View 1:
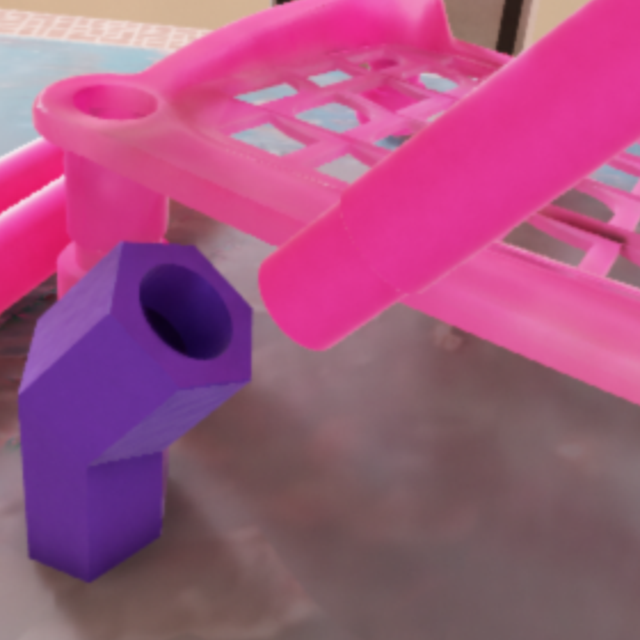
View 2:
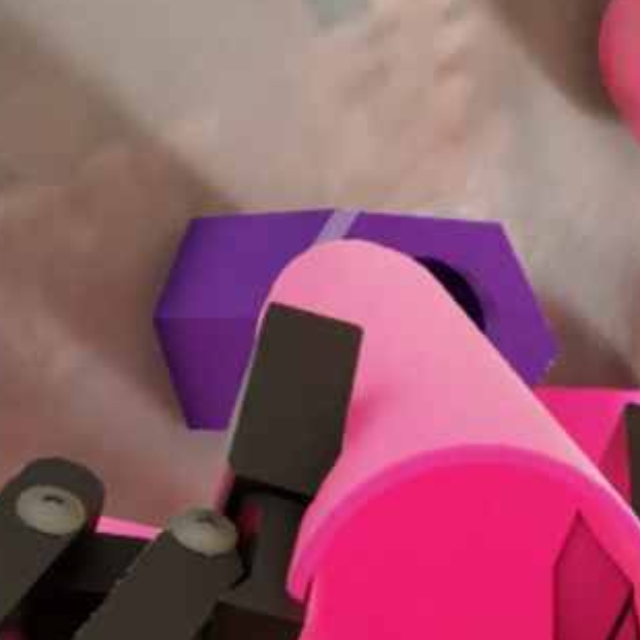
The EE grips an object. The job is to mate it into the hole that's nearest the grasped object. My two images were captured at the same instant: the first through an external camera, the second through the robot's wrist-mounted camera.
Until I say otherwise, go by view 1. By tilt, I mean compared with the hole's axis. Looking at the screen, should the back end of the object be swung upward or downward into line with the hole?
upward
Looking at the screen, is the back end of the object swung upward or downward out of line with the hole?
downward
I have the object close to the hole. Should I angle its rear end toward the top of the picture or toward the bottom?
Top
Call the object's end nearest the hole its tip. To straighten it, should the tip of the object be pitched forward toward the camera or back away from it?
The tip should be pitched back away from the camera.
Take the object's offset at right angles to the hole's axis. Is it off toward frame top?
No
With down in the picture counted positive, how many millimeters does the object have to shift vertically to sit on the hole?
-13.8 mm
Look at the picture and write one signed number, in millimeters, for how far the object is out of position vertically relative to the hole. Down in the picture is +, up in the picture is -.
+13.8 mm
